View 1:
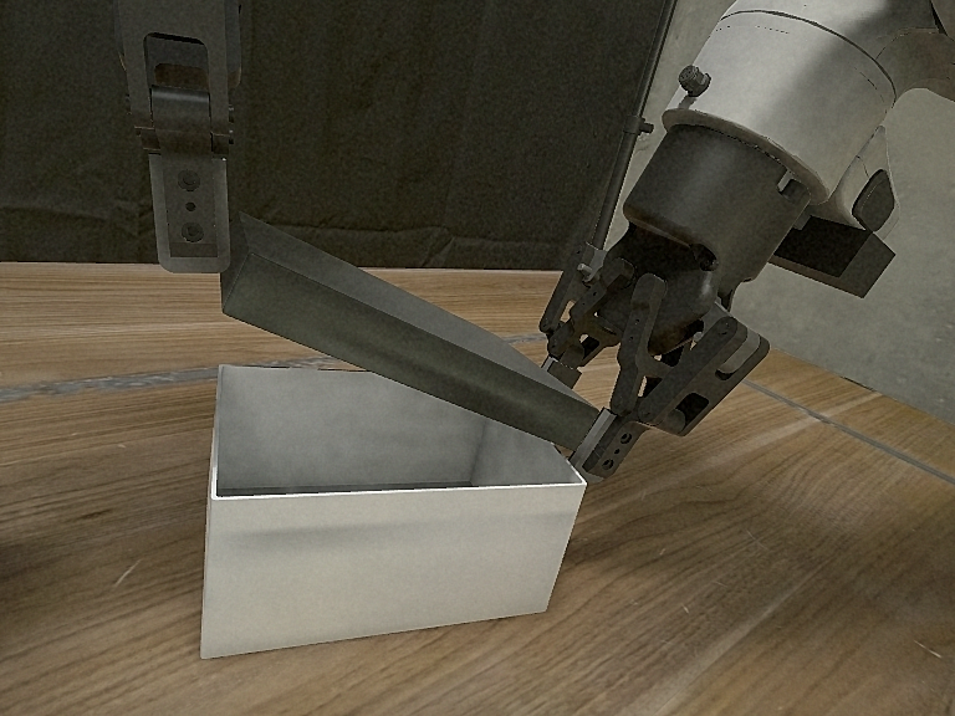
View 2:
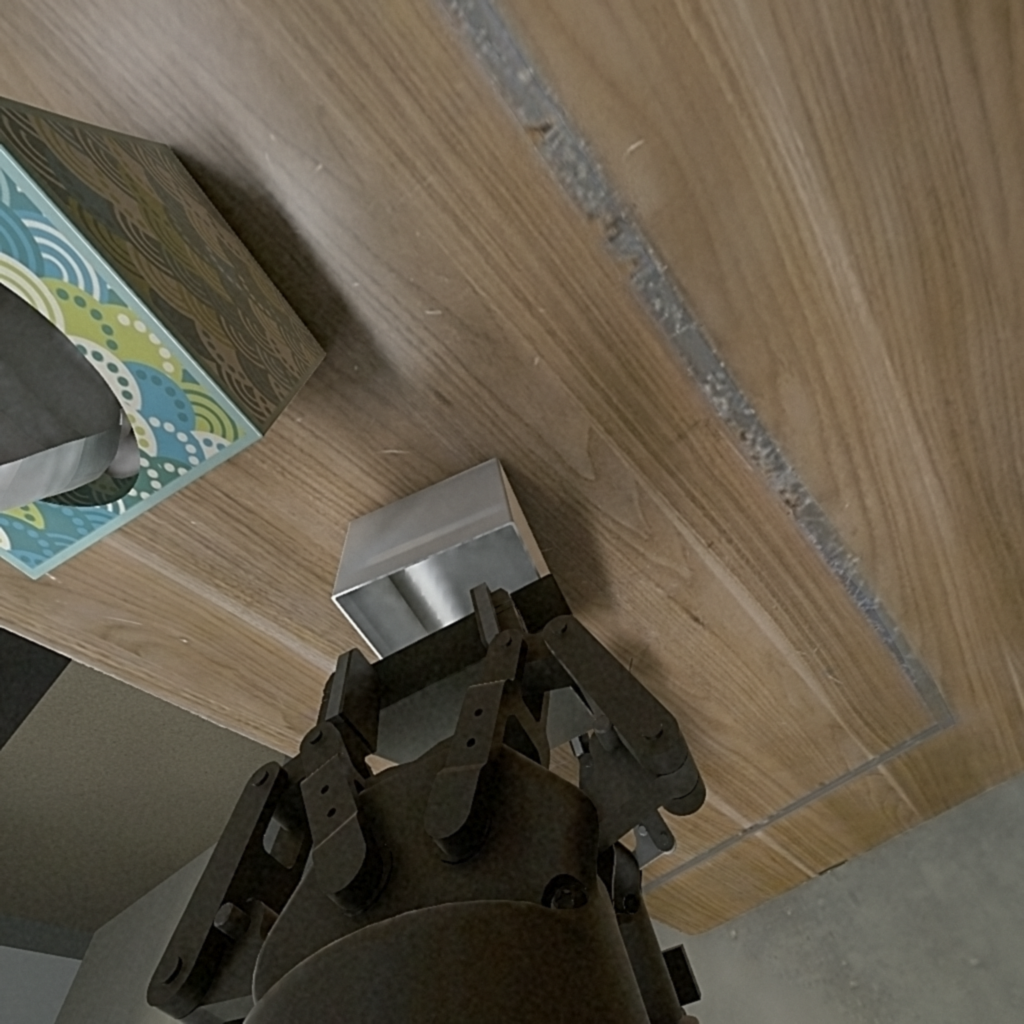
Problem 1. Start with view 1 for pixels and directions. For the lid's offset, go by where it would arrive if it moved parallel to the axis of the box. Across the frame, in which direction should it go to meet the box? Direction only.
right

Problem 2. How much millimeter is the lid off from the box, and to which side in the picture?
7 mm to the left

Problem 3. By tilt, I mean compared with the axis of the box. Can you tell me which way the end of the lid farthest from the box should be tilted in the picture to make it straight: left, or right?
Left

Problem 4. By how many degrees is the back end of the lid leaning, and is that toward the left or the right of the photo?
16.6°, toward the right.

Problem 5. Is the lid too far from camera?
Yes

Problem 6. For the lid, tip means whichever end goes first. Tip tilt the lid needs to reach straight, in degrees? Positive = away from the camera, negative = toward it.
+11.8°

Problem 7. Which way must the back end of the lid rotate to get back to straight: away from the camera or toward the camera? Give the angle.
Toward the camera, 11.8°
